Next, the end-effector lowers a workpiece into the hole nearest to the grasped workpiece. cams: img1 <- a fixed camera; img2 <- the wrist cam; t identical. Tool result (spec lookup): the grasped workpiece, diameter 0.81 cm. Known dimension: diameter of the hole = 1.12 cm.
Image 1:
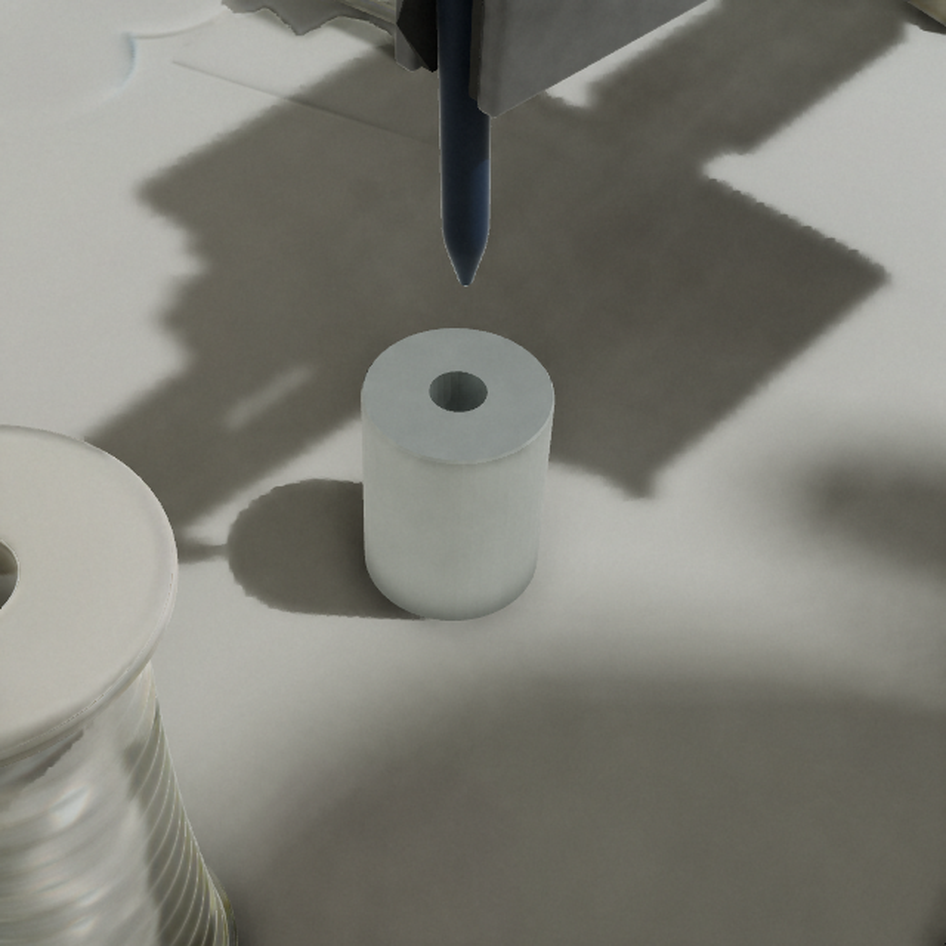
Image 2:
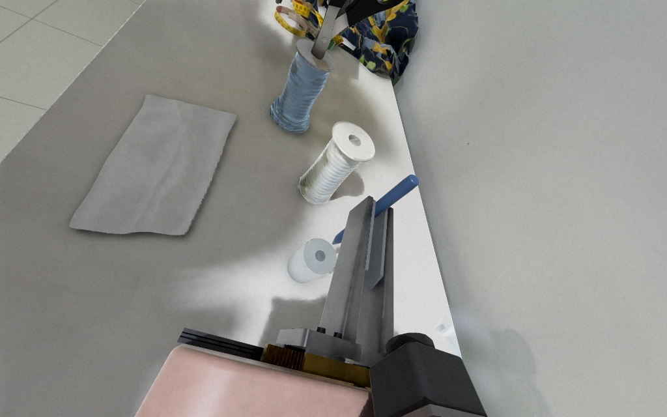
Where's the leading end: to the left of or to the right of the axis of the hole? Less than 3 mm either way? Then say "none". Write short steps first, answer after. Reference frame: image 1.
Leading end at [465, 287], hole at [458, 391]
Gap along the axis ≈ 28.7 mm
Pushed straight in, it lands at [460, 402]
Its miss has a component of 2.9 px right
Scale that way ≈ 5.22 px/mm
Offset = 2.9 / 5.22 = 0.6 mm
Answer: none
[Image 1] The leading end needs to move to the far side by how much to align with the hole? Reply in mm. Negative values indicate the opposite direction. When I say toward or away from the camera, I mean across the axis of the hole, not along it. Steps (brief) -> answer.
Image 1: leading end at [465, 287], hole at [458, 391]
Image 2: leading end at [332, 244], hole at [320, 255]
Let g be the gap along the axis, d the offset away from image 1's camera, and s the offset to the right in image 1
s ≈ 0.5 mm
In image 1 it looks 18.5 mm out along the axis: 0.72 g + 0.69 d = 18.5
In image 2 it looks -3.1 mm across the axis (down is positive): 0.99 d - 0.16 s = -3.1
Solving: g = 28.6 mm, d = -3.1 mm
Answer: 3.1
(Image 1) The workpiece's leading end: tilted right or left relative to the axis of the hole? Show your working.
Leading end at [465, 287]
50 mm back along its center line: [464, 45]
If it were straight, that would be at [477, 34]
The difference has a component of 11.7 px left
At about 6.59 px/mm, that's 11.7 / 6.59 = 1.8 mm
Its back end leans asin(1.8 / 50) = 2° that way, so its leading end points right
Answer: Right
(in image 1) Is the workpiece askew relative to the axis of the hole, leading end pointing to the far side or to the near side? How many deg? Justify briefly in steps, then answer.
If it were straight, the workpiece would be seen about 50° from end-on
It's seen about 47° from end-on
Its back end leans 50 - 47 = 3° to the near side, so its leading end points to the far side
Answer: Far side, 3 degrees
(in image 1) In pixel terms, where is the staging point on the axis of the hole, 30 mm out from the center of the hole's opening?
[463, 269]
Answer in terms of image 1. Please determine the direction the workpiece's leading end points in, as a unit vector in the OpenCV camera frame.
[0.00, 0.64, 0.77]
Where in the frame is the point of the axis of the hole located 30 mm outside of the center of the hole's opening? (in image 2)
[334, 246]
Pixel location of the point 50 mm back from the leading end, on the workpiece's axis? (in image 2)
[364, 218]
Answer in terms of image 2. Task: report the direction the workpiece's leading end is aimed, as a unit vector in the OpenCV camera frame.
[-0.48, 0.49, 0.73]
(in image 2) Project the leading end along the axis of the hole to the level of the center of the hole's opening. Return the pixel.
[318, 253]
